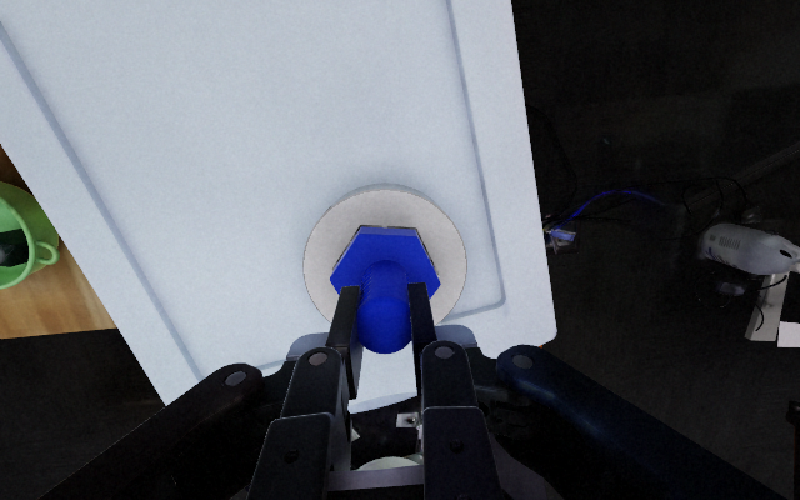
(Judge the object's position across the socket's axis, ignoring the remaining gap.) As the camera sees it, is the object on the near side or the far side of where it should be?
the near side
